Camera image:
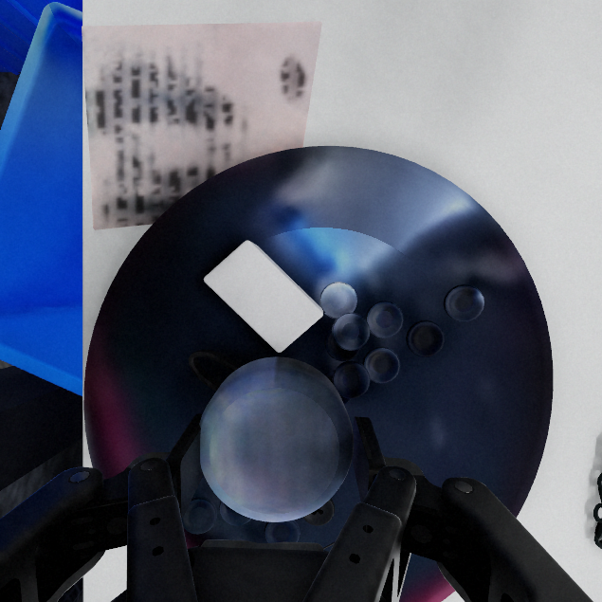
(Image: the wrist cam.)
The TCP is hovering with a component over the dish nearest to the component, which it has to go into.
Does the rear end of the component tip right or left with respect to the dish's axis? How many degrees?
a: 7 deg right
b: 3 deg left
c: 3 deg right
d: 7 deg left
c
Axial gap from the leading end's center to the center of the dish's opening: 12.7 mm
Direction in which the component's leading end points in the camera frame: [0.00, -0.06, 1.00]
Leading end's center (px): [277, 425]
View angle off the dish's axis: 20 deg
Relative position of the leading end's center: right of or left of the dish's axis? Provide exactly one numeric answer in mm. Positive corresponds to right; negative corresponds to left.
-14.3
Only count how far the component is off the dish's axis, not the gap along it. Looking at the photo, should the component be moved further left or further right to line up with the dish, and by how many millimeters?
Further right, 14.3 mm
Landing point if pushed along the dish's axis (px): [280, 414]
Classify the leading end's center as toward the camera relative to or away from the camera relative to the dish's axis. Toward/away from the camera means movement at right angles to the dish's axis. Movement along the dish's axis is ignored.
Away
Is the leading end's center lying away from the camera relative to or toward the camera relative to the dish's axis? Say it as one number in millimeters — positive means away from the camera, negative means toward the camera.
9.2
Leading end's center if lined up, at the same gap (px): [310, 412]
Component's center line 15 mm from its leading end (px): [274, 440]
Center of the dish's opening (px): [311, 403]
